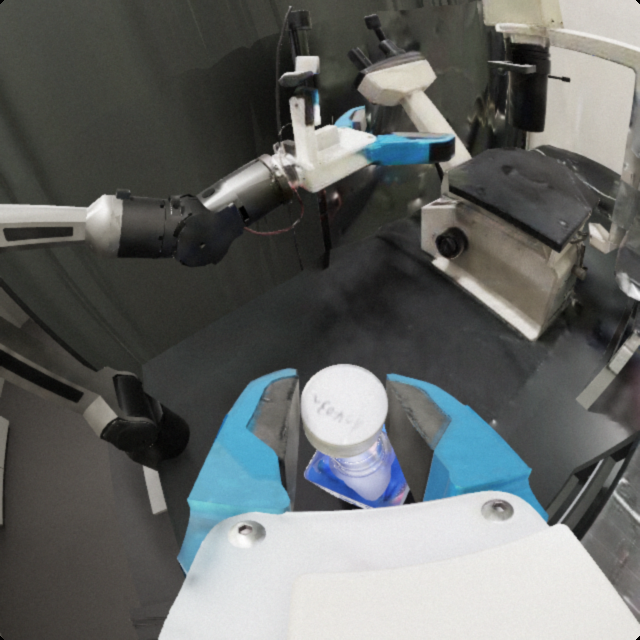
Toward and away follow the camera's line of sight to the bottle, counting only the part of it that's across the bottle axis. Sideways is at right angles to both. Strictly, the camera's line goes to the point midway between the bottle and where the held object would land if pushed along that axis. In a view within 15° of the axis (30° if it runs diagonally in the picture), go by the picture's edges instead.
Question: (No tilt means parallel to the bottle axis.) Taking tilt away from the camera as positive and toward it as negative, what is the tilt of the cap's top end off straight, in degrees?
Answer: -8°
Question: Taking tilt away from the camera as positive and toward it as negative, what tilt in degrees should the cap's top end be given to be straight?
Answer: +8°
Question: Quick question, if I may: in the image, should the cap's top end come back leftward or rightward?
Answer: It should come back 9° leftward.
